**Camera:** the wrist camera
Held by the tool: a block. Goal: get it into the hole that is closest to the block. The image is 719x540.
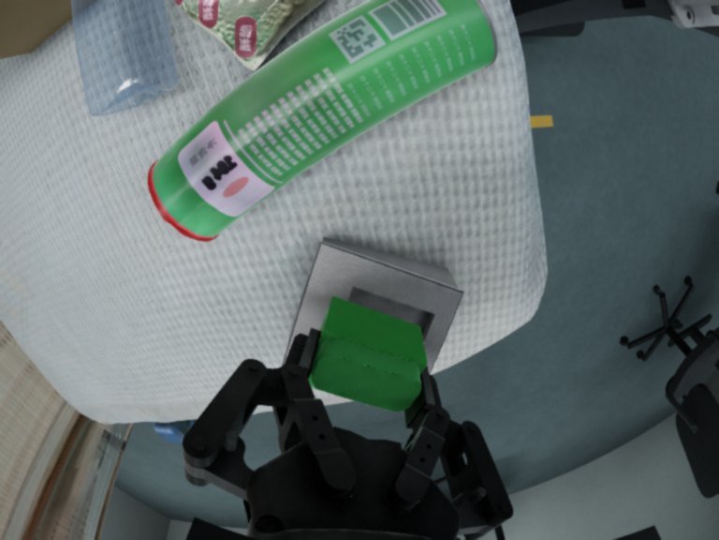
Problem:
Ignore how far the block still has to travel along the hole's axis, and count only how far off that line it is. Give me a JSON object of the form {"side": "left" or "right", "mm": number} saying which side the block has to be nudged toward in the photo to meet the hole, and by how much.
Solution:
{"side": "right", "mm": 13}
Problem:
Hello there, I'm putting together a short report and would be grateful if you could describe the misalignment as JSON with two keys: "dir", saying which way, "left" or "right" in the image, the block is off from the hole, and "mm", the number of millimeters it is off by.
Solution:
{"dir": "left", "mm": 13}
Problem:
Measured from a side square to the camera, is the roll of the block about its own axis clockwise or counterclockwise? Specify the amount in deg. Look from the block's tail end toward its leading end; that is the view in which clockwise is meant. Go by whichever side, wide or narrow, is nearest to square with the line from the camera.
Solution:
17.0° clockwise
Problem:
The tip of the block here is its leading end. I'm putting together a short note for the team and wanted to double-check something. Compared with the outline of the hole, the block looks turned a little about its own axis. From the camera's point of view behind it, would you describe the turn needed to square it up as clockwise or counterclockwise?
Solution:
Counterclockwise
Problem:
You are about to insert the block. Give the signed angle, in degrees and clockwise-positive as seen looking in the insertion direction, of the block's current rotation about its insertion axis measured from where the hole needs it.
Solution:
+2.0°
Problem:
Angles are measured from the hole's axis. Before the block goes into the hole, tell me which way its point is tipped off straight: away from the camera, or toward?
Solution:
Toward
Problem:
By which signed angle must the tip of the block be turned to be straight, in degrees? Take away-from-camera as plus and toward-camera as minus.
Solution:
+16.4°
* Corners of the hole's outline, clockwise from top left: (352, 286), (435, 314), (405, 385), (326, 361)
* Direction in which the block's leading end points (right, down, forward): [0.05, -0.40, 0.92]
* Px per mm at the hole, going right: 1.4
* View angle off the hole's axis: 19.3°
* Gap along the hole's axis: 14 mm
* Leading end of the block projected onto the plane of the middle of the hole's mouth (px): (362, 338)
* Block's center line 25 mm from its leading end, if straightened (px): (361, 359)
